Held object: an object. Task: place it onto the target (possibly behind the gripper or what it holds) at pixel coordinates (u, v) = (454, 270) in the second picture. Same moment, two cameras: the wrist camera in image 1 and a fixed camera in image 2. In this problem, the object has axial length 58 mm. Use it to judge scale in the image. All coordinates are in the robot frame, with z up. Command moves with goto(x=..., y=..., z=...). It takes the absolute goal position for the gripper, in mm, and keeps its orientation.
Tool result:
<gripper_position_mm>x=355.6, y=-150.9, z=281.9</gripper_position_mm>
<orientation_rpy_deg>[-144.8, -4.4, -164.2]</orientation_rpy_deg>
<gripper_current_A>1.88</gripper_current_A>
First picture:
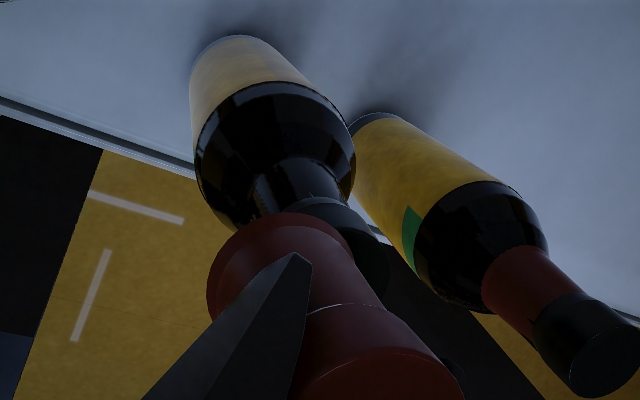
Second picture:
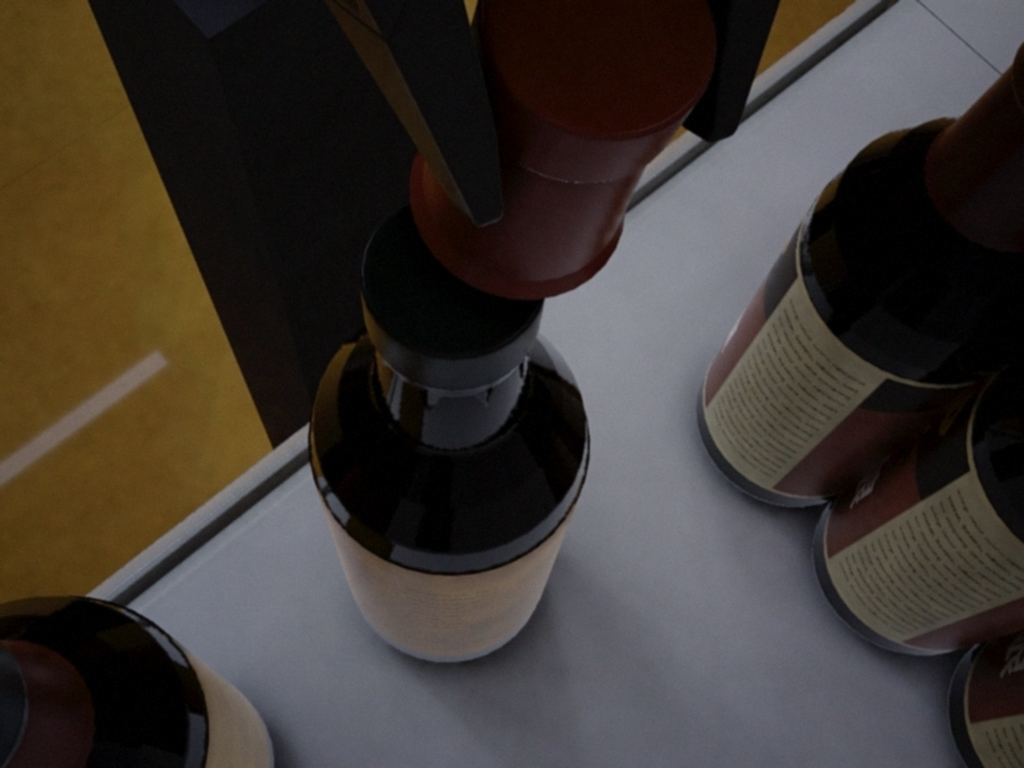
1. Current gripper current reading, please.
1.88 A
